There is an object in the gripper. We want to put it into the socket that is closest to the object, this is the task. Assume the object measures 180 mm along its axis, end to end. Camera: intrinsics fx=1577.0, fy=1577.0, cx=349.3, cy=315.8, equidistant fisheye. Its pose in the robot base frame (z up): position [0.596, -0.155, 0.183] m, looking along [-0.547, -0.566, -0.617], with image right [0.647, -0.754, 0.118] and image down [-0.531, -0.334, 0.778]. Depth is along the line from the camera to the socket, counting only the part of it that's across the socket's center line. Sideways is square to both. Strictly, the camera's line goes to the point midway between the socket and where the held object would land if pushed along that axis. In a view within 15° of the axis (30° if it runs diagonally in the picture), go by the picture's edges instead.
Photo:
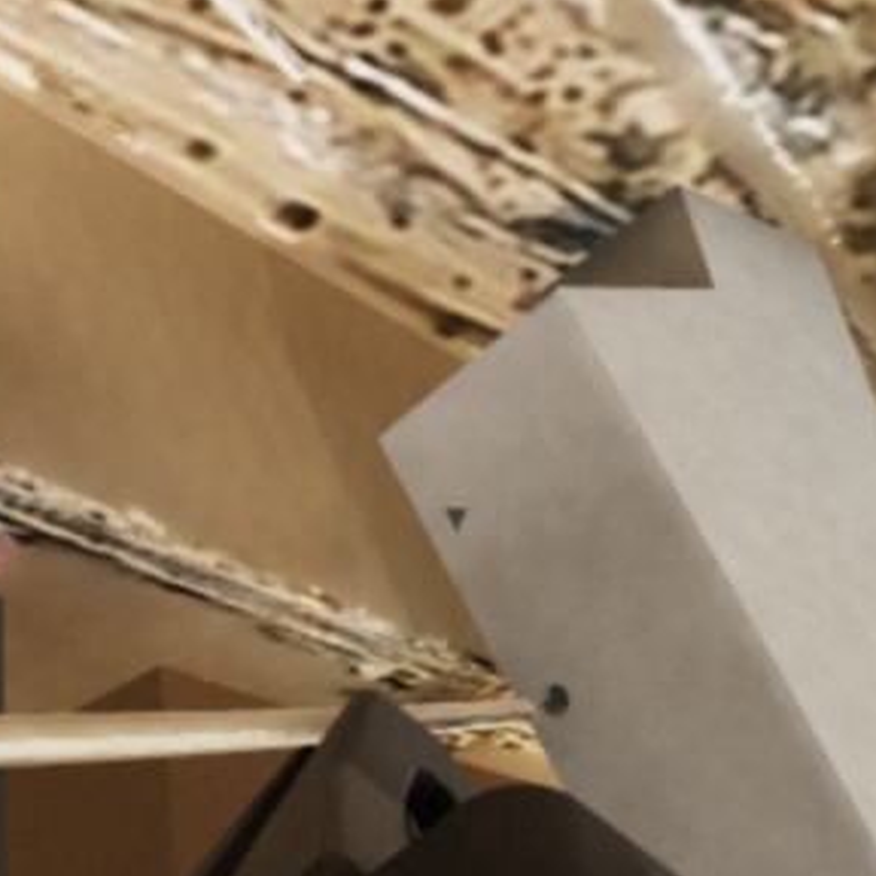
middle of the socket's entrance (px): (554, 700)
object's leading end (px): (529, 711)
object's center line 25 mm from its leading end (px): (410, 720)
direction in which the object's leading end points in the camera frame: [0.71, 0.13, 0.69]
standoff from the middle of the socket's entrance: 7.3 mm
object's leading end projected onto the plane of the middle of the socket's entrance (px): (557, 700)
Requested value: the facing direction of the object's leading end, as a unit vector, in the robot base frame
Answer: [0.01, -0.97, -0.24]
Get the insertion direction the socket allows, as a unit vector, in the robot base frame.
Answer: [0.00, -0.92, -0.40]
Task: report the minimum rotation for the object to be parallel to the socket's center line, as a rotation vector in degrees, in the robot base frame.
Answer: [10, 0, 0]
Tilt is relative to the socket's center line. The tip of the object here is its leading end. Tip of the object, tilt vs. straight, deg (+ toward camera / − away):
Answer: 1.7°
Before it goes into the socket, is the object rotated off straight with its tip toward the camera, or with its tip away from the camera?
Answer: It's rotated with its tip toward the camera.
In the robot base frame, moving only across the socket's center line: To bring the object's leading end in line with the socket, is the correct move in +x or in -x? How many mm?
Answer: -x, 0.4 mm
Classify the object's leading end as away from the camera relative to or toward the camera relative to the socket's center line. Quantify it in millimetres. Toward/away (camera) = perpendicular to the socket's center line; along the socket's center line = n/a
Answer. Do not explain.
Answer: toward, 0.4 mm
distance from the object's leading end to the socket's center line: 0.4 mm
